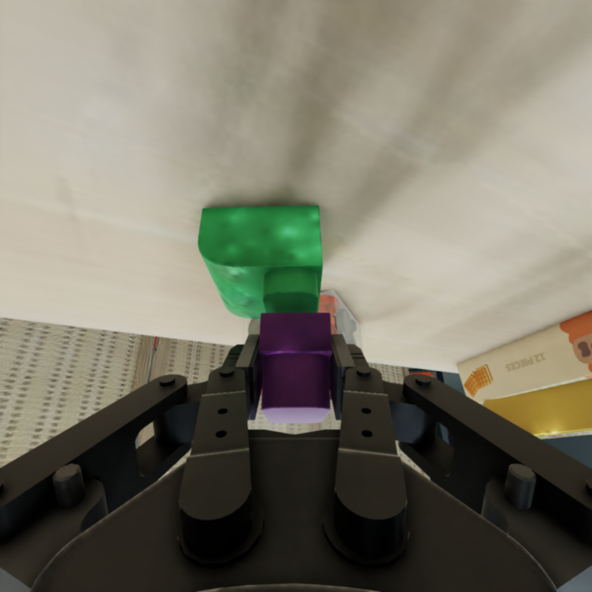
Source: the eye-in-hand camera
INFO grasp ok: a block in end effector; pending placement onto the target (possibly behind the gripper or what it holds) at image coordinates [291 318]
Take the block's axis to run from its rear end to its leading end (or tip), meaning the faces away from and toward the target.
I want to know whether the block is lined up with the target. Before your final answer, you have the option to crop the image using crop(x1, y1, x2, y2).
crop(210, 250, 400, 440)
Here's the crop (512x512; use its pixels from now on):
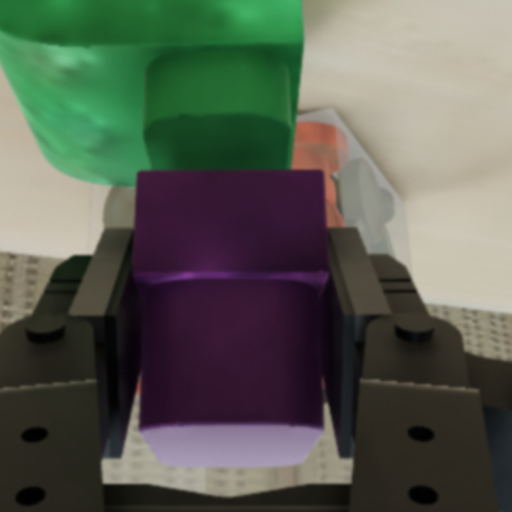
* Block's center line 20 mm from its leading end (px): [231, 338]
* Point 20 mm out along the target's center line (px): [221, 279]
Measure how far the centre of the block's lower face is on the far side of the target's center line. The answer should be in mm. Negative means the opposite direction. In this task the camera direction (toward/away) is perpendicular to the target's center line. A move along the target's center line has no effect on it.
-3.0
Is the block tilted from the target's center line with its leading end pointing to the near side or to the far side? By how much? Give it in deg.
1° to the near side
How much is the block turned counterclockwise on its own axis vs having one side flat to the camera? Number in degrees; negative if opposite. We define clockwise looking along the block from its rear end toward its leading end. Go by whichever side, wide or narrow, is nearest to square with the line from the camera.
0
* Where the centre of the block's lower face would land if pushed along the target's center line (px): [229, 177]
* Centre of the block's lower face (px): [230, 234]
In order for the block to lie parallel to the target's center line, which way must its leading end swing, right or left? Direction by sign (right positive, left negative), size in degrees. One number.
-1
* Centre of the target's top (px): [220, 183]
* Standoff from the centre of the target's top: 12.1 mm
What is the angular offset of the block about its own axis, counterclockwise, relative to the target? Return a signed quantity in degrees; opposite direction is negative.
-1
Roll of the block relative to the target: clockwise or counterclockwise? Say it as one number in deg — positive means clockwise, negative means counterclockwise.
+1
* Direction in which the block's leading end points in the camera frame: [-0.01, -0.89, 0.45]
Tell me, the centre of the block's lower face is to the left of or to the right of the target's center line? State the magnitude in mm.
1.9 mm right
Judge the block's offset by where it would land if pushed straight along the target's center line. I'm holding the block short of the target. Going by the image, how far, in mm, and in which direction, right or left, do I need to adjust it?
1.9 mm, left
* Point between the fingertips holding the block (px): [231, 294]
